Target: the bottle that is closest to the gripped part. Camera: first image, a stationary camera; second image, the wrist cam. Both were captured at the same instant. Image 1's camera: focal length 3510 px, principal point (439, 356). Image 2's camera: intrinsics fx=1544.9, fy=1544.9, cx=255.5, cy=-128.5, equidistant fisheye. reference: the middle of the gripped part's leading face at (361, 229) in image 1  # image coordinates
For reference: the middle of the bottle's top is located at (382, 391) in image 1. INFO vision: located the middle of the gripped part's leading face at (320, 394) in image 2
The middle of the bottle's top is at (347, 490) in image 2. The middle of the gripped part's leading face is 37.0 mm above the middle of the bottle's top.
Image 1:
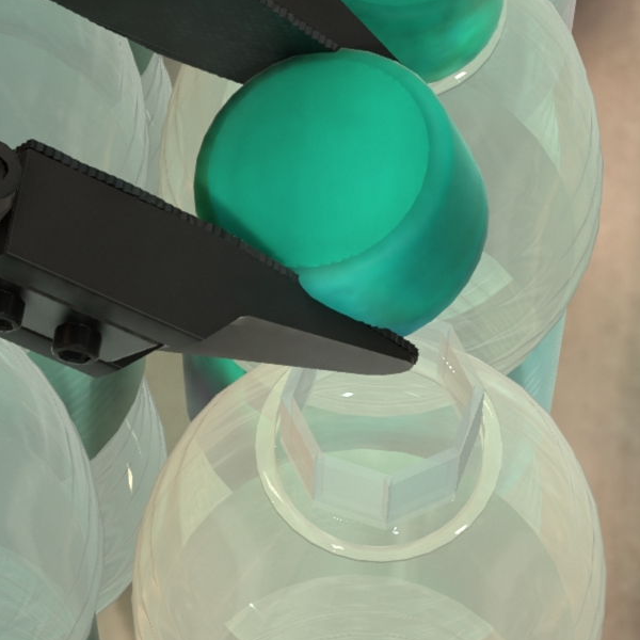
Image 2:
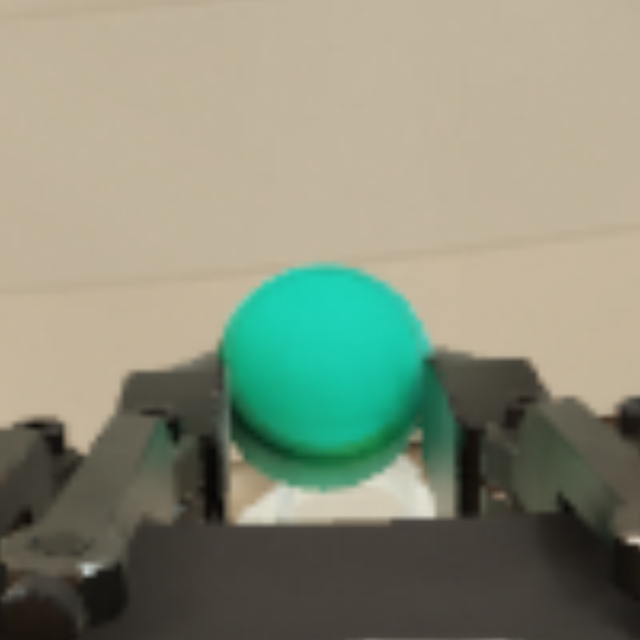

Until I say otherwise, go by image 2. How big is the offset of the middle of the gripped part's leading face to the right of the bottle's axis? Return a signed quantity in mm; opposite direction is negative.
-3.2
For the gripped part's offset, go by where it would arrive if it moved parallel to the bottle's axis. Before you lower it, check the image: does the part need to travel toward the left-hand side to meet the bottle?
No
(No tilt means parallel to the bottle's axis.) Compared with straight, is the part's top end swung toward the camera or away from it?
The top end is swung toward the camera.
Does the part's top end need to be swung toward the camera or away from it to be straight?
The top end needs to be swung away from the camera.
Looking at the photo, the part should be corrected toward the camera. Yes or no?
No
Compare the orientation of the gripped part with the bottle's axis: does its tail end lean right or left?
Right
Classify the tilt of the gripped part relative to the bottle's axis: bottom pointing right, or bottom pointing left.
Left
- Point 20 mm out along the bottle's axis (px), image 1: (387, 322)
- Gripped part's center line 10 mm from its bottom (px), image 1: (336, 192)
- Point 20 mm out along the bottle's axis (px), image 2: (343, 429)
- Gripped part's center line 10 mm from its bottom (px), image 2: (323, 374)
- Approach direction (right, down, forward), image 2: [0.07, 0.79, 0.60]
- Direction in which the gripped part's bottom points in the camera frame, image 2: [0.00, 0.59, 0.81]
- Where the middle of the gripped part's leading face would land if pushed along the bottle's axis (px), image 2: (329, 511)
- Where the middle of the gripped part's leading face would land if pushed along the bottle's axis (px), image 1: (354, 364)
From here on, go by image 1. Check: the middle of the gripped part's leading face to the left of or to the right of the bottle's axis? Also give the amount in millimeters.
Left, 3.8 mm
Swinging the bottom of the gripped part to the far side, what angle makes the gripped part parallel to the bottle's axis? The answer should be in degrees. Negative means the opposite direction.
-2
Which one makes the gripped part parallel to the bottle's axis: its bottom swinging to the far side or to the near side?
Near side
